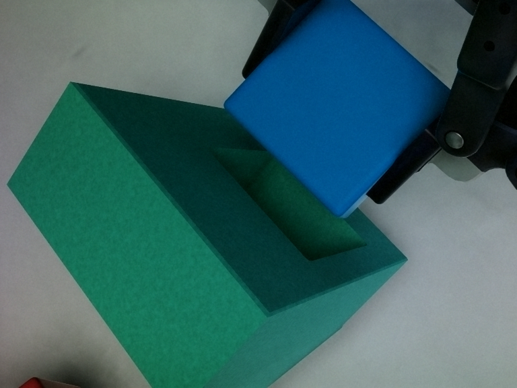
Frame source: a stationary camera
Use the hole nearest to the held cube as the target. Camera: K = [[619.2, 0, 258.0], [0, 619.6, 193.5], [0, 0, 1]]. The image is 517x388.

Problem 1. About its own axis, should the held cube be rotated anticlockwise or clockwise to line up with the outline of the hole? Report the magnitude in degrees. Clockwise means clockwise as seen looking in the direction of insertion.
11.4° clockwise

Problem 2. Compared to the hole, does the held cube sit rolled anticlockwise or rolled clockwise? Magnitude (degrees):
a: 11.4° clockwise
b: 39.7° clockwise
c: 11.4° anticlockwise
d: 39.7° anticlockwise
c

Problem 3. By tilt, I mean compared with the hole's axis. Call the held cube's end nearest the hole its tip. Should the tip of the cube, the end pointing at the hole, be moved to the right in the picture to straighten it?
Yes

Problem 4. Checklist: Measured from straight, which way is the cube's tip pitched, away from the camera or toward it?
The tip is pitched 16.2° toward the camera.

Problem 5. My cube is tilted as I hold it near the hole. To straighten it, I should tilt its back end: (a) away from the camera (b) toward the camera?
b

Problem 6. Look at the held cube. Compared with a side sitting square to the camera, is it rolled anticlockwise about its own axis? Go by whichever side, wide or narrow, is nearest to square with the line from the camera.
No

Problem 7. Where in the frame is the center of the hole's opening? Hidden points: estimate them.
(291, 198)

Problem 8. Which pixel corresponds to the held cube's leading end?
(288, 168)

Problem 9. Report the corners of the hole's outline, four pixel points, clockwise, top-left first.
(205, 146), (279, 152), (368, 245), (308, 261)

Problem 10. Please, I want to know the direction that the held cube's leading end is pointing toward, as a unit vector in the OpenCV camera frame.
[-0.69, 0.72, 0.09]

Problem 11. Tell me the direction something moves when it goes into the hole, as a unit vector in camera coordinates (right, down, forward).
[-0.59, 0.72, 0.36]

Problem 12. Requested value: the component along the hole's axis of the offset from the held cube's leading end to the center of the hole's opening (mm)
8.3

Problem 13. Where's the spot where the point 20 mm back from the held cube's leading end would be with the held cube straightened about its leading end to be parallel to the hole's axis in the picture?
(325, 123)

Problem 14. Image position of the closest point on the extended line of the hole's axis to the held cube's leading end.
(306, 181)

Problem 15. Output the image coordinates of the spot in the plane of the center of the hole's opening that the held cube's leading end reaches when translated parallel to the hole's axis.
(273, 185)
